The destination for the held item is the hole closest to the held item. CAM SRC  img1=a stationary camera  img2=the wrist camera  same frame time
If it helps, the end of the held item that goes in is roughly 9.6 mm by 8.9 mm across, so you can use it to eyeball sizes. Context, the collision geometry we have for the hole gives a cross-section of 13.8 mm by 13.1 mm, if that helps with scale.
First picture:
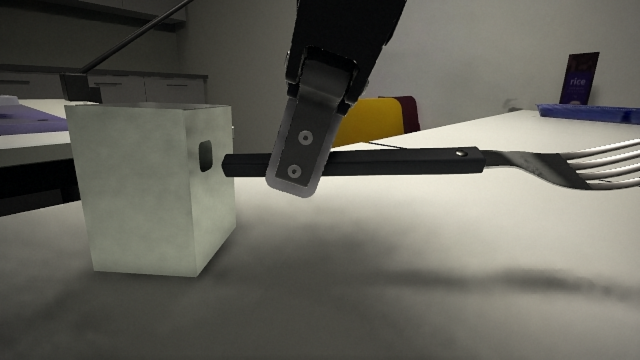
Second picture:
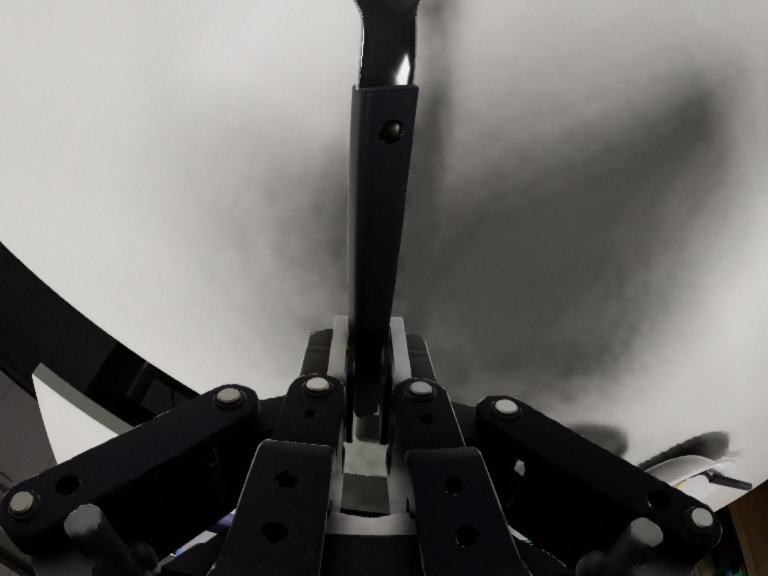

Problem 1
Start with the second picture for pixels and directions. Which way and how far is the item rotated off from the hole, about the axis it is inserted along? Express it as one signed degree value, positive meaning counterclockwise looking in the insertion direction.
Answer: +29°
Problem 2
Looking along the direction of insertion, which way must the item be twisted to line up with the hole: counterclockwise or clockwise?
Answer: clockwise
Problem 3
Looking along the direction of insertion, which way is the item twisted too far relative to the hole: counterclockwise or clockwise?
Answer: counterclockwise
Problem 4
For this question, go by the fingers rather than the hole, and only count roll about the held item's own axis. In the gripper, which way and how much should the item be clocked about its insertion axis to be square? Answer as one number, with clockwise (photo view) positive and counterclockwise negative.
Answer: 23°
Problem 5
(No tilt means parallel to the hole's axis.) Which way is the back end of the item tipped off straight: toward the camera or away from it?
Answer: The back end is tipped toward the camera.
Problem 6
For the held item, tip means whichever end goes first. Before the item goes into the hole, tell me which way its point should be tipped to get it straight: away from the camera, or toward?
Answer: Toward
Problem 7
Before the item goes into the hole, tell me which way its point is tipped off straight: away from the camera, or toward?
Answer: Away
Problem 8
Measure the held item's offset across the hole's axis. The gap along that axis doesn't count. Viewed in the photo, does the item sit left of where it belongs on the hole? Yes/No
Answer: Yes
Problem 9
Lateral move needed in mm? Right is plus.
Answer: 4.6 mm
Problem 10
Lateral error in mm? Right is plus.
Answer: -4.6 mm
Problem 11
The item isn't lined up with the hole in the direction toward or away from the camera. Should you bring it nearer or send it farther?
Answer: Nearer
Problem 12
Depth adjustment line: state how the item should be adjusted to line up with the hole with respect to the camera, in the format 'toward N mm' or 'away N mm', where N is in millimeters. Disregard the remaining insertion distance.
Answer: toward 5.1 mm
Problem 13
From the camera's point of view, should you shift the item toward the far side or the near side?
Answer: The near side
